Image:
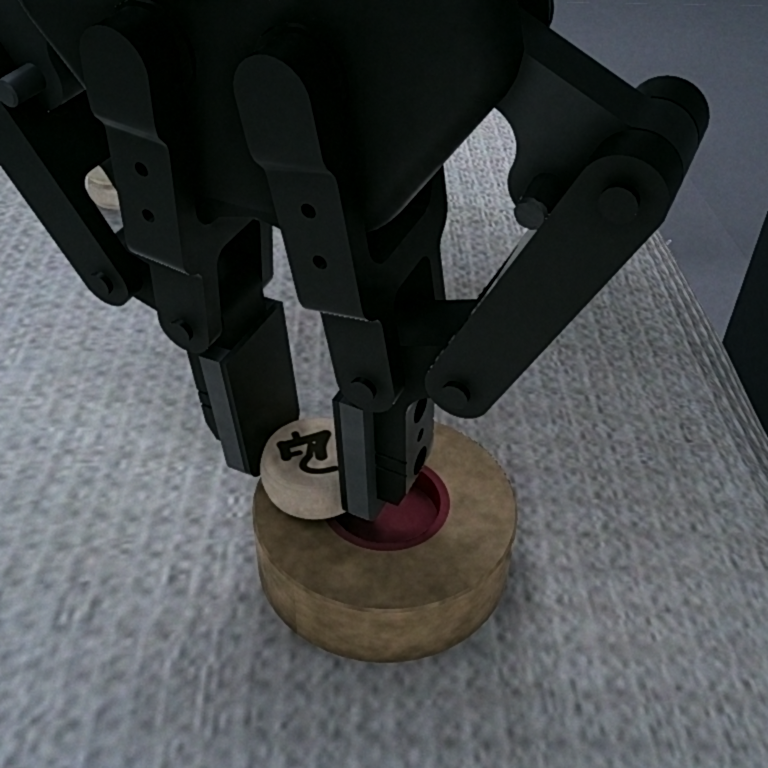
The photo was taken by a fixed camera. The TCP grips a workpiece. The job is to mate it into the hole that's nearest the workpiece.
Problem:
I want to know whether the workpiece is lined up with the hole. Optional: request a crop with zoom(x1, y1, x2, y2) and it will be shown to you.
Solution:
zoom(100, 280, 520, 700)
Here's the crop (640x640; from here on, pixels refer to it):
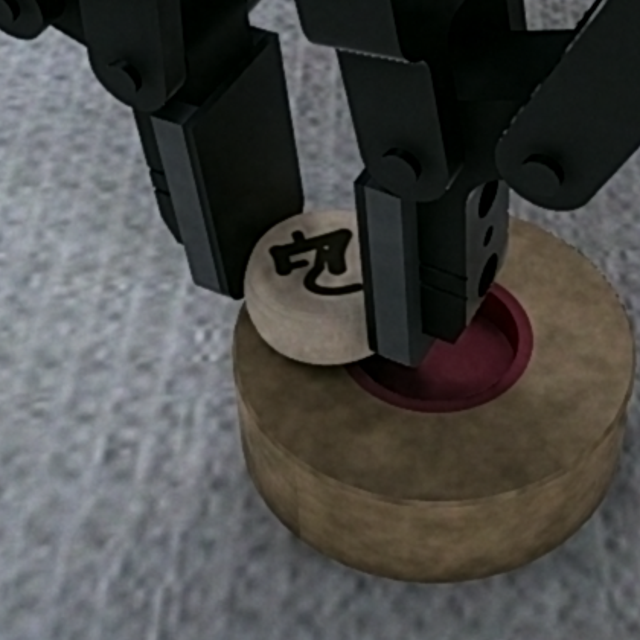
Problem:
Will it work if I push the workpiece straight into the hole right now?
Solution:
No. Move the workpiece 16.0 mm right and 1.0 mm closer to the camera. Then guide it straight in.
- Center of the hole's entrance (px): (434, 334)
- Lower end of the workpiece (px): (330, 311)
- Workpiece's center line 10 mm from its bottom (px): (328, 263)
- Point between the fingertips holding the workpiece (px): (332, 254)
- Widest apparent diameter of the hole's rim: 168 px
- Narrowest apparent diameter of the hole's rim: 125 px
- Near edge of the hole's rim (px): (437, 401)
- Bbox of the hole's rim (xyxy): [350, 274, 518, 401]
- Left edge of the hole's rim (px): (350, 335)
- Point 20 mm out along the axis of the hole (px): (438, 241)
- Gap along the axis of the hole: 4.5 mm
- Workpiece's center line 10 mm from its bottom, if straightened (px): (328, 264)
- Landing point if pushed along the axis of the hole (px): (331, 330)
